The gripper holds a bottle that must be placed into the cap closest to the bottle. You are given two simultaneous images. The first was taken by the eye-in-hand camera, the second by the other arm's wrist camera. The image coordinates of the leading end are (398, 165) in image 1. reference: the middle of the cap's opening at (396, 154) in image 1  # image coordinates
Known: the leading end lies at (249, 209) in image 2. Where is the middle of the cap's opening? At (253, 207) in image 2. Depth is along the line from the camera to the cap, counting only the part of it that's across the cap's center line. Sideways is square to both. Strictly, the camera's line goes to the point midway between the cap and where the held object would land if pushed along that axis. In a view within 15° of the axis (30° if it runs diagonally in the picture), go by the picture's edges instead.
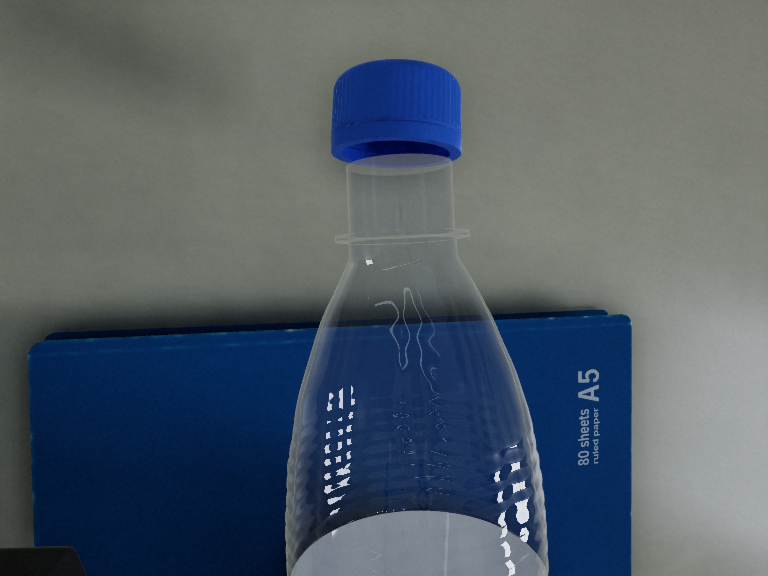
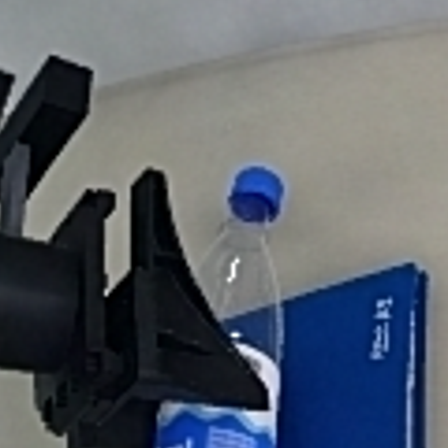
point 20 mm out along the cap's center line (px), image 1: (394, 237)
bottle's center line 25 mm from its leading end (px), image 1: (403, 270)
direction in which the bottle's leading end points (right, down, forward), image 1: [-0.05, -1.00, -0.03]
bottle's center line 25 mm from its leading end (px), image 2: (242, 246)
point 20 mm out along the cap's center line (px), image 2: (246, 237)
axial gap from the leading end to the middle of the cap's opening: 3.2 mm
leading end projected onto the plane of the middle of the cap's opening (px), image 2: (250, 204)
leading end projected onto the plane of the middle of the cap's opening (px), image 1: (399, 152)

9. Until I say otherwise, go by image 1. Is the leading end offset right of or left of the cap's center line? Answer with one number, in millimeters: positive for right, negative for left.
0.8

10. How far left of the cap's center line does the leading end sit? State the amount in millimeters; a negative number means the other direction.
-0.8

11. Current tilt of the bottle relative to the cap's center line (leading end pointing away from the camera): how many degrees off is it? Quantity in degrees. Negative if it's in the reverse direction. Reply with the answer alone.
-1

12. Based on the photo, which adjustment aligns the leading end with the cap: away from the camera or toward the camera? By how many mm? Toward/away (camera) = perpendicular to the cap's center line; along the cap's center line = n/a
2.6 mm away

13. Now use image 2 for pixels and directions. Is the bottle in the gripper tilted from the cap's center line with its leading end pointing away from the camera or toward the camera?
away

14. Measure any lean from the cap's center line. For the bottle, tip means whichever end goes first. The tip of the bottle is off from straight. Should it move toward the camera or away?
toward
